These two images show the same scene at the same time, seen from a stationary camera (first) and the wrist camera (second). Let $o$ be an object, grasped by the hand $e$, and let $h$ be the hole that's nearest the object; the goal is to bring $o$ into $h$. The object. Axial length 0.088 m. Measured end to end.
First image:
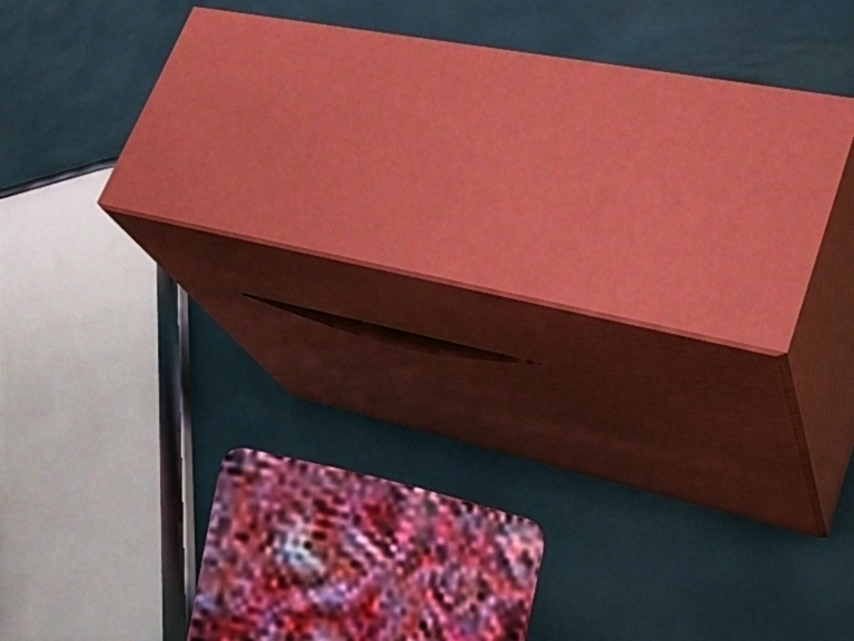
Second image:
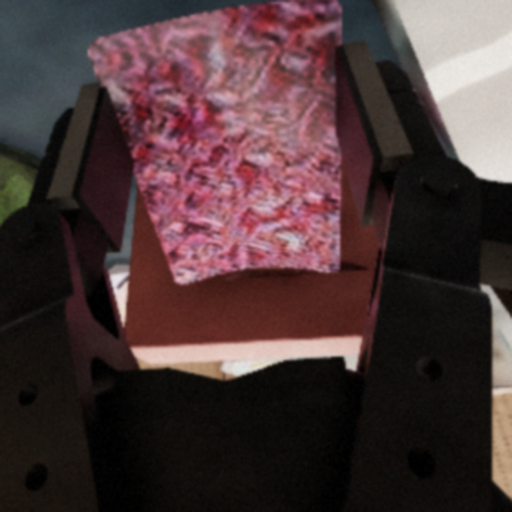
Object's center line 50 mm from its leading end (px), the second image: [234, 156]
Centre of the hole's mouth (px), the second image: [293, 264]
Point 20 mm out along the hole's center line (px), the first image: [349, 443]
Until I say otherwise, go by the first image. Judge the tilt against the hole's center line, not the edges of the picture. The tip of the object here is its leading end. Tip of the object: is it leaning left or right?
Left.
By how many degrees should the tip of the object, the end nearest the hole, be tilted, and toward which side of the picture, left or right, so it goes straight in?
11° to the right
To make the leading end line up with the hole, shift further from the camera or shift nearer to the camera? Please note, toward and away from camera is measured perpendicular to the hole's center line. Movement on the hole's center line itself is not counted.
Further
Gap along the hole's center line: 27.2 mm
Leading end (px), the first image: [386, 481]
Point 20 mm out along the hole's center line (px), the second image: [294, 246]
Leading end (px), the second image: [256, 273]
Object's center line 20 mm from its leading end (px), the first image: [361, 609]
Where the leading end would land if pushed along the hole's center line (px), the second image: [260, 295]
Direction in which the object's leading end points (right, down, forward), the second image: [0.17, 0.77, 0.61]
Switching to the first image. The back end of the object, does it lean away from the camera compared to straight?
Yes
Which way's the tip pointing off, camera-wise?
Toward the camera.
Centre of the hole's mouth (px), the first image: [392, 336]
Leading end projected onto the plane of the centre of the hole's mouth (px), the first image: [447, 325]
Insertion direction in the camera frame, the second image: [0.14, 0.51, 0.85]
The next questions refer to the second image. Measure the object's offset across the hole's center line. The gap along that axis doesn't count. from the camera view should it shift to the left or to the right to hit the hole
to the right
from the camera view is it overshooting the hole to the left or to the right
to the left
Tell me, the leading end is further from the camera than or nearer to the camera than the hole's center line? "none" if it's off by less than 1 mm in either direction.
Nearer
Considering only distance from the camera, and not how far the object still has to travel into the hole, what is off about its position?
It is too close to the camera
